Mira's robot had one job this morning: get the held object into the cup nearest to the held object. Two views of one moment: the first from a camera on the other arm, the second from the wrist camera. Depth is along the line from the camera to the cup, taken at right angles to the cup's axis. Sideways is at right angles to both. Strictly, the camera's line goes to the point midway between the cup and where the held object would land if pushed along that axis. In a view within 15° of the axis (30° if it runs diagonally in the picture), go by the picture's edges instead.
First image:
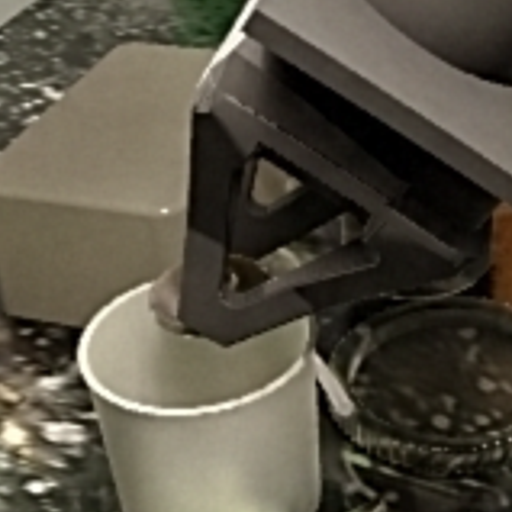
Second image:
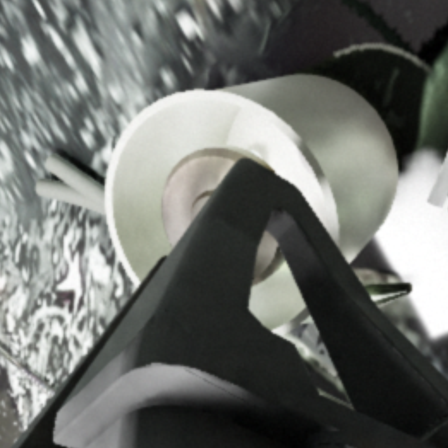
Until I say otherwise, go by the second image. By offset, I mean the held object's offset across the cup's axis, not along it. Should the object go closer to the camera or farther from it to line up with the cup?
Farther

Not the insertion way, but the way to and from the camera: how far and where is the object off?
8.6 mm too close to the camera
